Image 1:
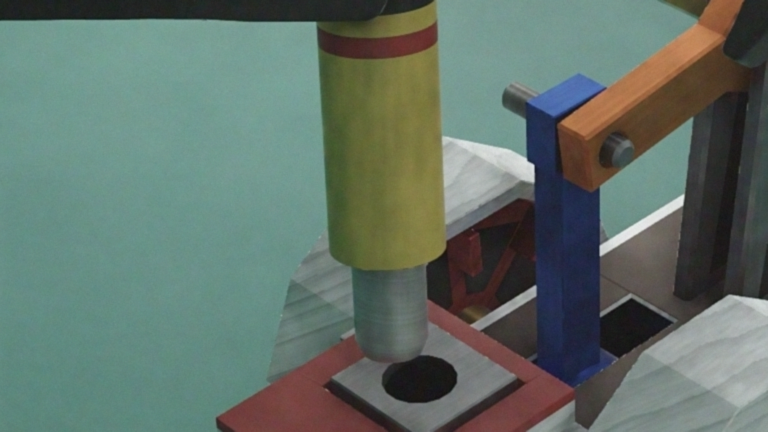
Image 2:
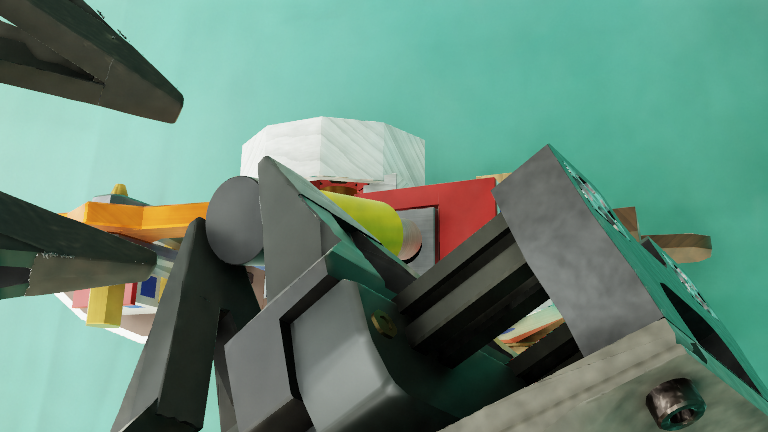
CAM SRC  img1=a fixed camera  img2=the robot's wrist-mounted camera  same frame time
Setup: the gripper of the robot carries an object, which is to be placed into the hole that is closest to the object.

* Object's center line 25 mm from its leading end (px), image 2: (366, 234)
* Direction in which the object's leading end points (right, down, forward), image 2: [0.53, 0.08, 0.85]

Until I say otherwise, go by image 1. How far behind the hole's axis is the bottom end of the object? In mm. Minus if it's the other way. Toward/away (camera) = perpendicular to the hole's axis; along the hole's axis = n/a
-2.8

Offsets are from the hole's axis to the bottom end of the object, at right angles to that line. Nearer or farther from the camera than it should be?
nearer

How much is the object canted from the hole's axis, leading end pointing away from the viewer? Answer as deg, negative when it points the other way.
-14
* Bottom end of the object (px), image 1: (392, 350)
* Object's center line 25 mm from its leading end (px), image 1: (386, 228)

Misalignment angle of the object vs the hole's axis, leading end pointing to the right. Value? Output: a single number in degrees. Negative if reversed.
-1
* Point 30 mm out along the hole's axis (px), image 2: (368, 222)
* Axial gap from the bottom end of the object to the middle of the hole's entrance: 9.7 mm
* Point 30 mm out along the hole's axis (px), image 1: (412, 254)
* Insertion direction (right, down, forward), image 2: [0.38, 0.27, 0.88]
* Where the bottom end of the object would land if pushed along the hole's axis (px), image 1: (395, 389)
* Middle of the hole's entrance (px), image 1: (419, 379)
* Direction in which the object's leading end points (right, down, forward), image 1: [0.04, 0.93, 0.37]
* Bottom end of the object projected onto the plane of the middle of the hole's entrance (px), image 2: (416, 246)
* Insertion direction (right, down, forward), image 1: [0.05, 0.81, 0.58]
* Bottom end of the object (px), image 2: (407, 239)
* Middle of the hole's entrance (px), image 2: (402, 244)
